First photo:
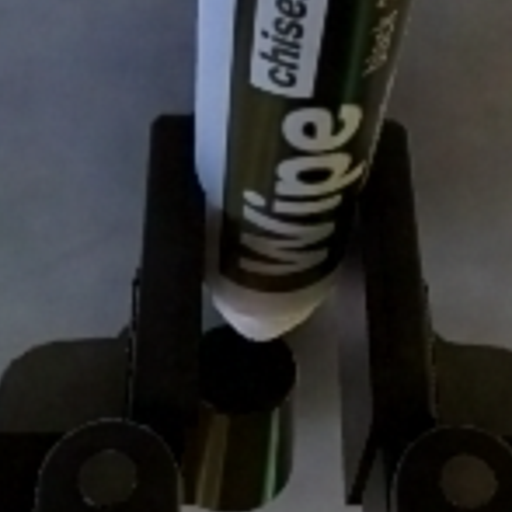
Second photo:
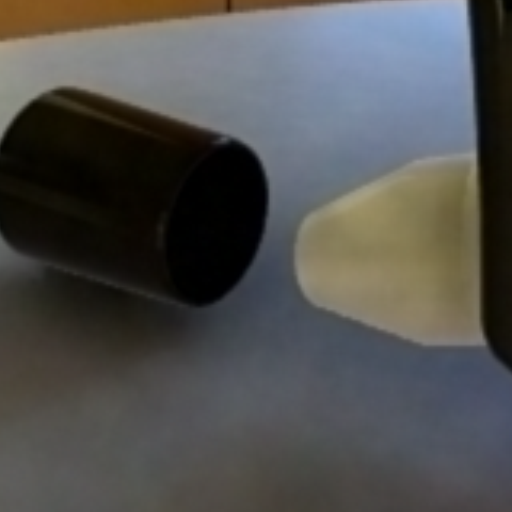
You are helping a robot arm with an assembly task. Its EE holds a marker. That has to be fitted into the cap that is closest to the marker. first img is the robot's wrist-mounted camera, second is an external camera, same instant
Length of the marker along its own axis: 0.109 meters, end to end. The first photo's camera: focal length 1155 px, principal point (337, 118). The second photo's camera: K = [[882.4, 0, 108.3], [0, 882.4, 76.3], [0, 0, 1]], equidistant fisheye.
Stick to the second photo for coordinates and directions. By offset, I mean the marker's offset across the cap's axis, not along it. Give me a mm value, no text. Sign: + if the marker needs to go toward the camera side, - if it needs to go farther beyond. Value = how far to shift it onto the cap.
-1.9

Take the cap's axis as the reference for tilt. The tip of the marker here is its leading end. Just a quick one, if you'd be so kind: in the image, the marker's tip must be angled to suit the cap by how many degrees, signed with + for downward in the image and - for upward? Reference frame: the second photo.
-16°

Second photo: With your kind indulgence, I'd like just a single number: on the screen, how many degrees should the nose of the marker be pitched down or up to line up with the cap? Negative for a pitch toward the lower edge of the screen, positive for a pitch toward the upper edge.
+16°
